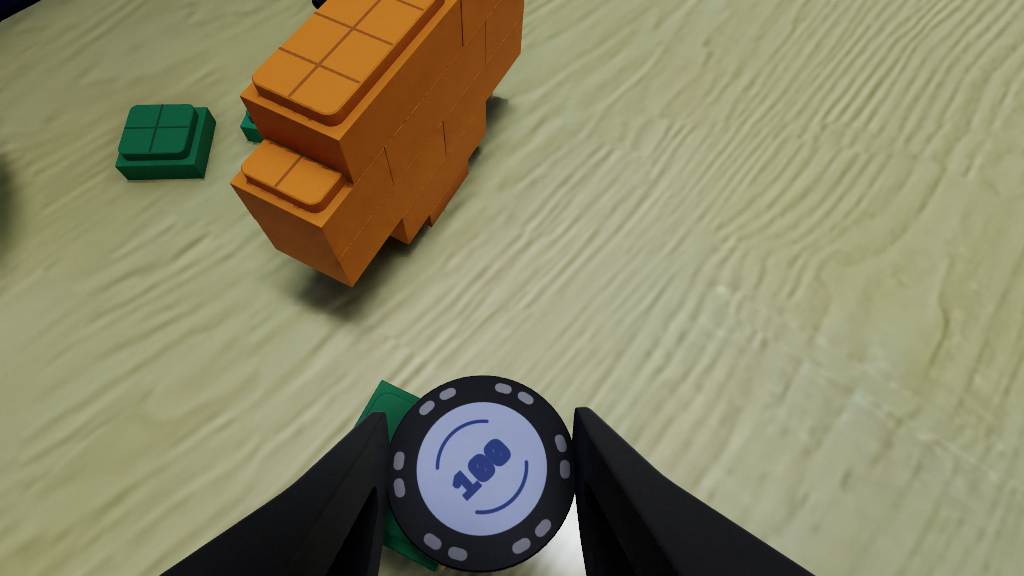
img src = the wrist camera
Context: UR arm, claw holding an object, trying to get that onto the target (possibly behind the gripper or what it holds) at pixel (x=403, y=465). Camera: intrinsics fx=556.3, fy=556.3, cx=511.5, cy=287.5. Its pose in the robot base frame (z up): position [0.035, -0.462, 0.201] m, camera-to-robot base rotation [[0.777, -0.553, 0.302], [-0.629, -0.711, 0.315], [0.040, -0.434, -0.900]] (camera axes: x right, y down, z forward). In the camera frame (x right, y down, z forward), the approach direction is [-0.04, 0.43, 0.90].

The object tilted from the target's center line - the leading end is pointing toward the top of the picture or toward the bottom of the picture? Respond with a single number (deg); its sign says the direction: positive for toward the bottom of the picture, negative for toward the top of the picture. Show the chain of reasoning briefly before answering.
Leading end at (481, 468)
10 mm back along its center line: (481, 457)
If it were straight, that would be at (481, 461)
The difference has a component of 4.2 px toward the top of the picture
At about 5.25 px/mm, that's 4.2 / 5.25 = 0.8 mm
Its top leans asin(0.8 / 10) = 5° that way, so its leading end points toward the bottom of the picture
So: 5
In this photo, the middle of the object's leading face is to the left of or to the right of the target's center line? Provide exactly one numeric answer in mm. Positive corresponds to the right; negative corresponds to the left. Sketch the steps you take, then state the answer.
Leading end at (481, 468), target at (403, 465)
Gap along the axis ≈ 4.5 mm
Pushed straight on, it lands at (482, 471)
Its miss has a component of 79.0 px to the right
Scale that way ≈ 4.56 px/mm
Offset = 79.0 / 4.56 = 17.3 mm
So: 17.3
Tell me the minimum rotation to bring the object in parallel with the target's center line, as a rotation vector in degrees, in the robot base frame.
[3, -3, 0]
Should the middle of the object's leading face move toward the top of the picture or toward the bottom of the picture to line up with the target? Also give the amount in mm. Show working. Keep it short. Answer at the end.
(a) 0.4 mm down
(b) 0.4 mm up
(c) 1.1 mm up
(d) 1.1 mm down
Leading end at (481, 468), target at (403, 465)
Gap along the axis ≈ 4.5 mm
Pushed straight on, it lands at (482, 471)
Its miss has a component of 5.1 px toward the bottom of the picture
Scale that way ≈ 4.74 px/mm
Offset = 5.1 / 4.74 = 1.1 mm
So: c
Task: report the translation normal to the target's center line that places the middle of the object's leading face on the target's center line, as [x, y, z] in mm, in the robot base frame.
[-12.8, 11.7, 0.0]
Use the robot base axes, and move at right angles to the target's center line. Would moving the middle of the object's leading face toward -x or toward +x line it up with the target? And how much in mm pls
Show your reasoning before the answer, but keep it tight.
Move to the right ≈ -17.3 mm, along [0.78, -0.63, 0.00]
Move toward the bottom of the picture ≈ -1.1 mm, along [-0.63, -0.78, 0.00]
x: -17.3 × 0.78 + -1.1 × -0.63 = -12.8 mm
So: -x, 12.8 mm
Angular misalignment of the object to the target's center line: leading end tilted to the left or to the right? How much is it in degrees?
0°
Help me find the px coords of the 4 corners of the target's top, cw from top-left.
(381, 386), (484, 436), (427, 554), (317, 496)
